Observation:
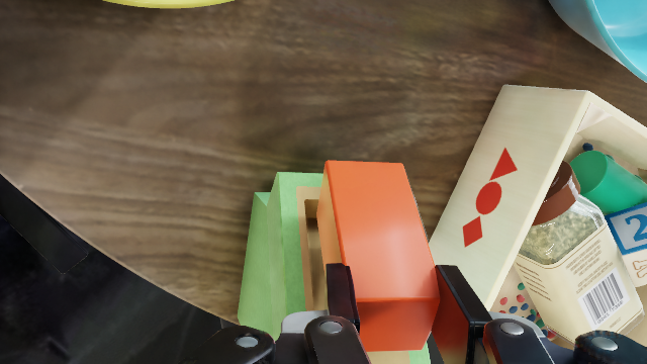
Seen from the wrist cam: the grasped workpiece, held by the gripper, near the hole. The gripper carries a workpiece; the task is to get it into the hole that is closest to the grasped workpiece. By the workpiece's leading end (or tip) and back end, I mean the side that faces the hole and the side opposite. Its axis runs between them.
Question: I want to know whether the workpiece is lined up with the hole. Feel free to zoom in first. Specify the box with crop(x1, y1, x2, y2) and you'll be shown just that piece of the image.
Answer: crop(190, 54, 500, 364)
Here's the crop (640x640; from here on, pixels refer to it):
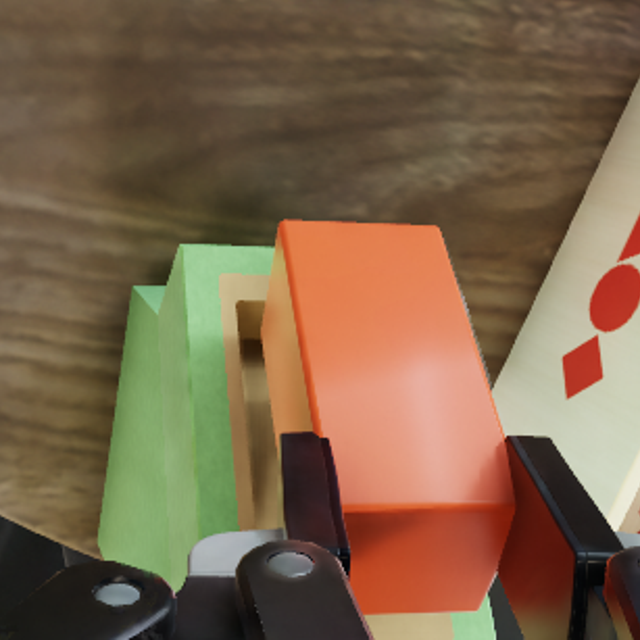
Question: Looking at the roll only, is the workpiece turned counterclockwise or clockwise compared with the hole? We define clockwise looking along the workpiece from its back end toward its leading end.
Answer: clockwise
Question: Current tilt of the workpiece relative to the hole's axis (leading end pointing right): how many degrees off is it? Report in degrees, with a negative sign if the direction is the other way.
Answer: 4
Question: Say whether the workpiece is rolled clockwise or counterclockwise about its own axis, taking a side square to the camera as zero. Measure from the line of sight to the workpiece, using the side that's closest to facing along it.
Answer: counterclockwise
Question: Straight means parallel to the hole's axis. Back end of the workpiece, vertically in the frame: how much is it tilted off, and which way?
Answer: 15°, up
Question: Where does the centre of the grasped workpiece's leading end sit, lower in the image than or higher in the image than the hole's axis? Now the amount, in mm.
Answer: lower, 6 mm
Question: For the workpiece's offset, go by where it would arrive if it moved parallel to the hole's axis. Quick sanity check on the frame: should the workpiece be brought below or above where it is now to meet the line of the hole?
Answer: Above
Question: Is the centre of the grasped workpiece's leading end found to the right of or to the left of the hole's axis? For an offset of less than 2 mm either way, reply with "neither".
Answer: right
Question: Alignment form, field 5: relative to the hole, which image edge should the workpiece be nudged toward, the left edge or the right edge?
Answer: Left edge
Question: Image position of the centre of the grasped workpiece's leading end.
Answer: (359, 460)
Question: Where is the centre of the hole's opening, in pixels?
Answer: (329, 447)
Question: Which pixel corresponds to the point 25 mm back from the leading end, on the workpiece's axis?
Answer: (390, 365)
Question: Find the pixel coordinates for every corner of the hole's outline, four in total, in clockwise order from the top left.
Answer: (235, 300), (384, 304), (434, 611), (263, 618)
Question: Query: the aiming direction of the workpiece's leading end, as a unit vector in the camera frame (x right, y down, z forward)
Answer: [-0.15, 0.72, 0.68]
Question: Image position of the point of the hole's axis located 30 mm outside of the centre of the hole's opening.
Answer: (379, 379)
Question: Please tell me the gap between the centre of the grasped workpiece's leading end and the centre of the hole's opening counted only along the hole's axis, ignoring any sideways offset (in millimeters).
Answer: 10 mm
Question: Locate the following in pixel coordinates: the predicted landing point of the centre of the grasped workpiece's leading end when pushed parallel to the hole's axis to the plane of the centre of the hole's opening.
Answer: (343, 479)
